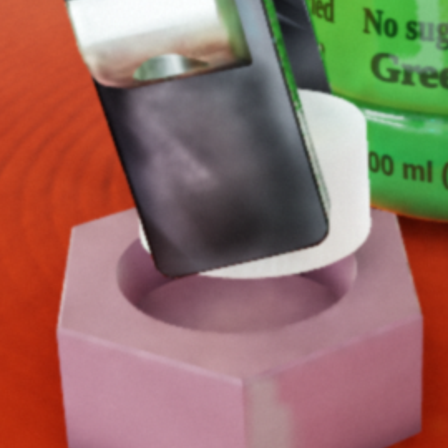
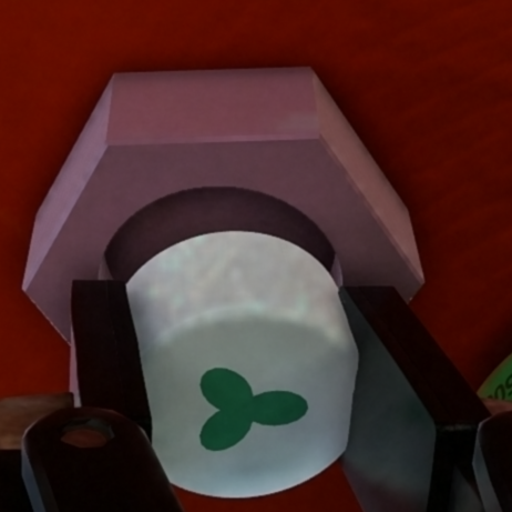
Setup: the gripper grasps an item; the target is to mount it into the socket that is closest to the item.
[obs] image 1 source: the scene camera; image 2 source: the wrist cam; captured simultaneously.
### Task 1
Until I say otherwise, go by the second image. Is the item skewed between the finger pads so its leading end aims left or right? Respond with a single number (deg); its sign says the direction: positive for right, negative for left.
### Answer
0
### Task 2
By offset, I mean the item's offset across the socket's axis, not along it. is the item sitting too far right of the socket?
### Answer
yes
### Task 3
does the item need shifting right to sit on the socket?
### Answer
no
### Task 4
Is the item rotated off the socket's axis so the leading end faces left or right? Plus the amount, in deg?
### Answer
left, 7°
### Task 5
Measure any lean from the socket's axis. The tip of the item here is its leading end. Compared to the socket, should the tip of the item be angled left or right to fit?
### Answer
Right.
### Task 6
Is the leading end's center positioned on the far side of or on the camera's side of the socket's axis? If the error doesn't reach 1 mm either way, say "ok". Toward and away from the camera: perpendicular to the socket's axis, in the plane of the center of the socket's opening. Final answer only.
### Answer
far side
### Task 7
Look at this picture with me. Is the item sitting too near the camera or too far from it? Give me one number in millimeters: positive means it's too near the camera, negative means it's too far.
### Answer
-2.7 mm
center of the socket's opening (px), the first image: (235, 266)
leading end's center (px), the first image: (255, 234)
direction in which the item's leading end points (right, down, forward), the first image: [0.07, 0.96, 0.28]
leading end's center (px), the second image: (226, 325)
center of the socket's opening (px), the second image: (218, 288)
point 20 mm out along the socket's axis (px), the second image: (220, 390)
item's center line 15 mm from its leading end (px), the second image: (243, 401)
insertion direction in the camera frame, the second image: [0.11, -0.49, 0.87]
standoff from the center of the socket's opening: 4.3 mm
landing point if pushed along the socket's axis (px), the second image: (225, 304)
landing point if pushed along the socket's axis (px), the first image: (256, 262)
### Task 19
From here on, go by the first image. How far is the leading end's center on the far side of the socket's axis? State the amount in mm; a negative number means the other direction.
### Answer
0.8
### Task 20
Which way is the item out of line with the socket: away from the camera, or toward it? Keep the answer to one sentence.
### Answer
It is out of line away from the camera.
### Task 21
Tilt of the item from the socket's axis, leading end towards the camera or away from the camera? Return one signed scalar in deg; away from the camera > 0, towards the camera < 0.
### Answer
-7
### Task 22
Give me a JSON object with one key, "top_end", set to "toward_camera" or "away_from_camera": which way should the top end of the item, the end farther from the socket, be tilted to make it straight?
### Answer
{"top_end": "toward_camera"}
